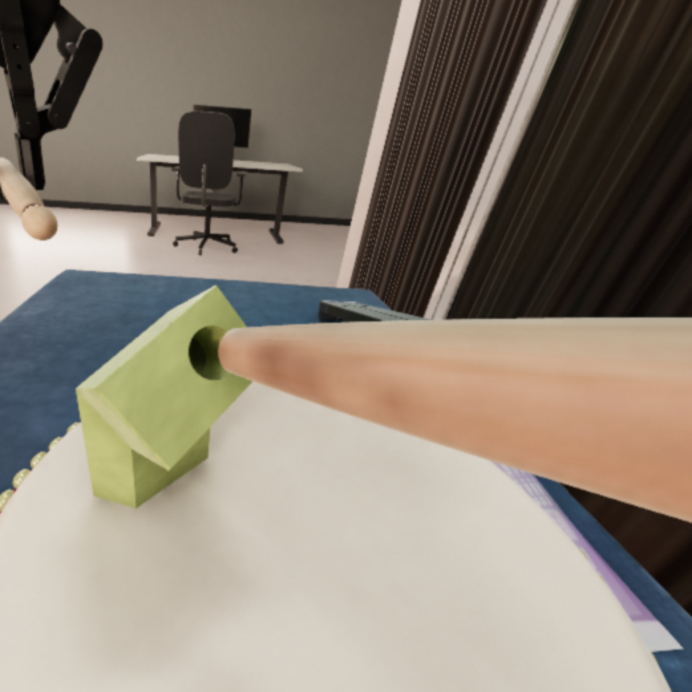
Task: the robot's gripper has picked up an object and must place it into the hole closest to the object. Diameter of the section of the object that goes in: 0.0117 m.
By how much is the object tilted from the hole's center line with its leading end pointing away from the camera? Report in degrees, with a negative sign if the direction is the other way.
-6

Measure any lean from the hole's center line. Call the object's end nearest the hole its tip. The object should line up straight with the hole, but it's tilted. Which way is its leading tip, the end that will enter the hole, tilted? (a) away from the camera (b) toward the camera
b

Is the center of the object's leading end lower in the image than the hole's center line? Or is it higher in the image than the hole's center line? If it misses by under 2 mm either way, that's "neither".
neither

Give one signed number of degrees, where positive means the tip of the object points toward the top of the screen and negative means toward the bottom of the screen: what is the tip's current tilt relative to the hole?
11

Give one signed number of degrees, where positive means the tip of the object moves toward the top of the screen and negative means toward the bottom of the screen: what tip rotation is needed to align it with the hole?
-11

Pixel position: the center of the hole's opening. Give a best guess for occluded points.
[213, 352]

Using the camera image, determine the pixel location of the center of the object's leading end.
[232, 350]

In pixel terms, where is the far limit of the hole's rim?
[237, 348]

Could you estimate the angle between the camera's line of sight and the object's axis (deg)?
37

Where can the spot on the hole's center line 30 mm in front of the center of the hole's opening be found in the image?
[299, 336]

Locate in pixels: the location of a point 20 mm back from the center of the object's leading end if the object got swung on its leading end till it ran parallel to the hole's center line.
[294, 338]

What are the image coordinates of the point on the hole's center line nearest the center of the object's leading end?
[232, 349]

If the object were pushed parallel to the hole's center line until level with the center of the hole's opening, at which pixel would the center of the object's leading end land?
[213, 353]

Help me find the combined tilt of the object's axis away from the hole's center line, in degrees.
13
